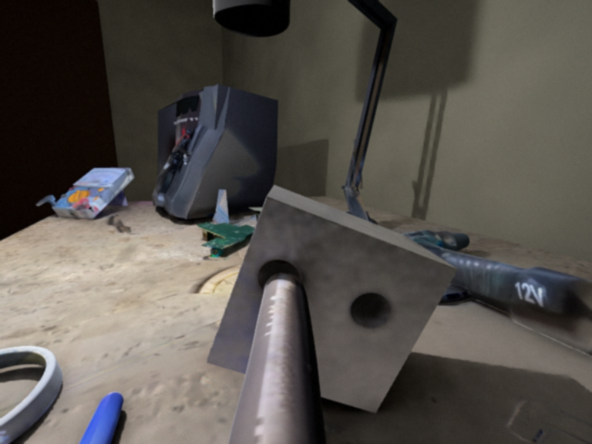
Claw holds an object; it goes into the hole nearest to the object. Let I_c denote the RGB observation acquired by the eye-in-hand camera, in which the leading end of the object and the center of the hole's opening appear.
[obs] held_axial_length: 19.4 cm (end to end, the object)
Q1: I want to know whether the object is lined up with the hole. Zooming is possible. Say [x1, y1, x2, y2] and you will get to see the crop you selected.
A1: [190, 214, 420, 444]
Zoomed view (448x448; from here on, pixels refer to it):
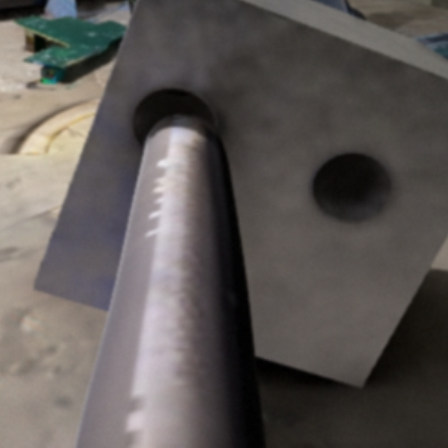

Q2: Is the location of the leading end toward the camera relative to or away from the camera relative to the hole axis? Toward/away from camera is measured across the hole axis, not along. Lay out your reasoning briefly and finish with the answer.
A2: Leading end at [184, 149], hole at [173, 126]
Gap along the axis ≈ 1.0 mm
Pushed straight in, it lands at [185, 147]
Its miss has a component of 20.2 px away from the camera
Scale that way ≈ 3.94 px/mm
Offset = 20.2 / 3.94 = 5.1 mm
=> Away

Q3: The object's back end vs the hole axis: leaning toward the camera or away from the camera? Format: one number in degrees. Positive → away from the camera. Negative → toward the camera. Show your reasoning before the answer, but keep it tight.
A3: If it were straight, the object would be seen about 29° from end-on
It's seen about 23° from end-on
Its back end leans 29 - 23 = 6° toward the camera, so its leading end points away from the camera
=> -6

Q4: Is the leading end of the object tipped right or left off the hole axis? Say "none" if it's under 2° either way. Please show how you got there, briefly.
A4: Leading end at [184, 149]
50 mm back along its center line: [182, 304]
If it were straight, that would be at [177, 337]
The difference has a component of 3.0 px right
At about 7.57 px/mm, that's 3.0 / 7.57 = 0.4 mm
Its back end leans asin(0.4 / 50) = 0° that way
=> none

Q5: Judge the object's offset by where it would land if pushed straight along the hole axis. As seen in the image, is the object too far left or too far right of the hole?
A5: Too far right

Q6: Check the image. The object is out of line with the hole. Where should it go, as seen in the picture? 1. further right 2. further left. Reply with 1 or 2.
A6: 2

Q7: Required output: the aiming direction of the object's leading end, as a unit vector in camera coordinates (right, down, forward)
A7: [-0.04, -0.13, 0.99]

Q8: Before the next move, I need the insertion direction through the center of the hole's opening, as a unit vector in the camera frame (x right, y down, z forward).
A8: [-0.02, -0.23, 0.97]

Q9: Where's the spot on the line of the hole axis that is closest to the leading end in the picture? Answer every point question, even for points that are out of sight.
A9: [173, 128]
